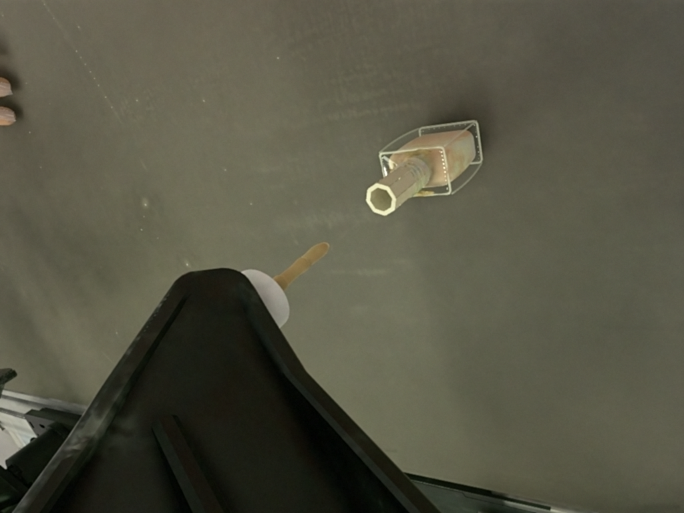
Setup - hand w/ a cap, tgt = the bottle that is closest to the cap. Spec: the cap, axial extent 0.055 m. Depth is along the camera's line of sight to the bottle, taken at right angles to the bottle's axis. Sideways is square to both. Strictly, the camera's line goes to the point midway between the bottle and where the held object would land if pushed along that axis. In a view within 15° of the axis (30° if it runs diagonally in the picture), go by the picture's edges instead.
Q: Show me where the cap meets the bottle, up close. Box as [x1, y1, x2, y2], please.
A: [230, 150, 420, 340]
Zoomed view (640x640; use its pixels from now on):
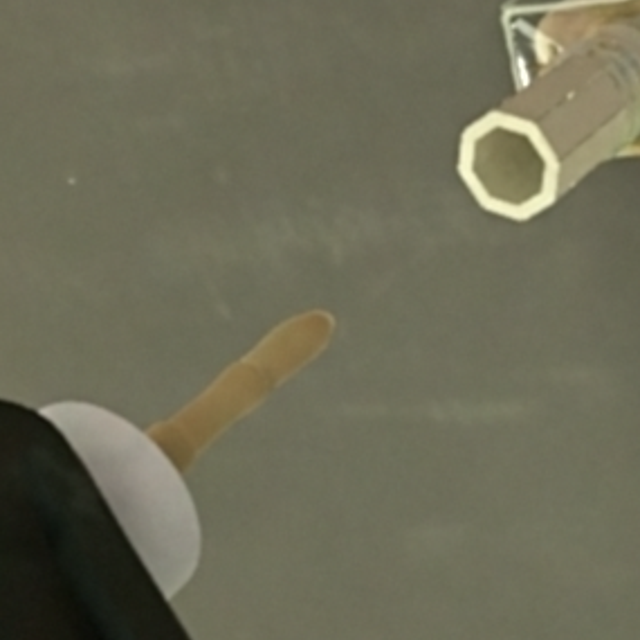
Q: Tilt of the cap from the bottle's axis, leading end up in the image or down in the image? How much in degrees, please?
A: up, 1°
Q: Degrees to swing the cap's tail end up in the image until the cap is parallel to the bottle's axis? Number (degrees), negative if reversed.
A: 1
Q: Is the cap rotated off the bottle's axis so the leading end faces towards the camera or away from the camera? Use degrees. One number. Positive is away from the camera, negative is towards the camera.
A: 0
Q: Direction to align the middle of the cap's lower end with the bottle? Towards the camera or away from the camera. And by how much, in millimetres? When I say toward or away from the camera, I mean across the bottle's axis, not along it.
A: away, 4.5 mm
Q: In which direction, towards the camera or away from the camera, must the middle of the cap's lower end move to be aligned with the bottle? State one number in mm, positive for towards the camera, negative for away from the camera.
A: -4.5
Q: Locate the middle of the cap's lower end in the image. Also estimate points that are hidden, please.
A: [321, 320]
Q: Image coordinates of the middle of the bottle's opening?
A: [508, 166]
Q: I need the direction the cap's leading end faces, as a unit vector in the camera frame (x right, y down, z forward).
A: [0.50, -0.46, 0.74]
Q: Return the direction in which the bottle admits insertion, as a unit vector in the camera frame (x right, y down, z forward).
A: [0.51, -0.44, 0.73]
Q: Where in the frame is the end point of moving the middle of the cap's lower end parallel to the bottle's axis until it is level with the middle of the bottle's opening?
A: [541, 144]
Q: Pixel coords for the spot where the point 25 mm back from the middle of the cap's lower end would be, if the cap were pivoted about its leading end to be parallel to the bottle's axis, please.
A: [122, 479]
